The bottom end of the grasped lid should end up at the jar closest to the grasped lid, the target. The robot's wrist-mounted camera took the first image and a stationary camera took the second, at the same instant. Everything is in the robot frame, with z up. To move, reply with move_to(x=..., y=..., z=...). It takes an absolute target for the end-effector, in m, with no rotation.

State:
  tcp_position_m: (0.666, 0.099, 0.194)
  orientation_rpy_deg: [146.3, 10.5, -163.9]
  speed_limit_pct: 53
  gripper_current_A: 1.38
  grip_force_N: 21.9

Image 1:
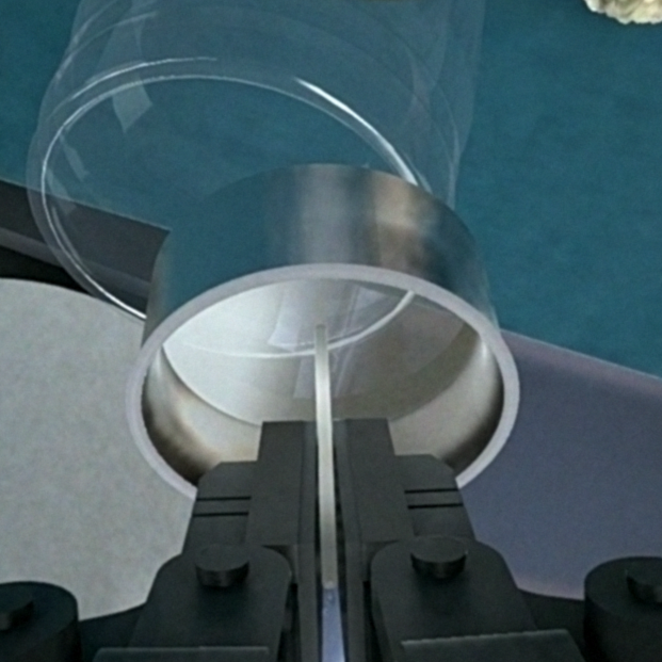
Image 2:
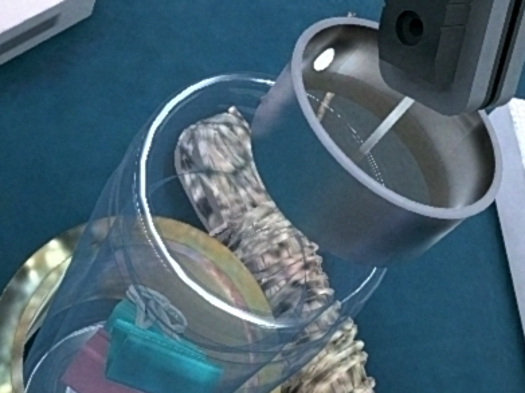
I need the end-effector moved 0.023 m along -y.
move_to(x=0.666, y=0.076, z=0.194)
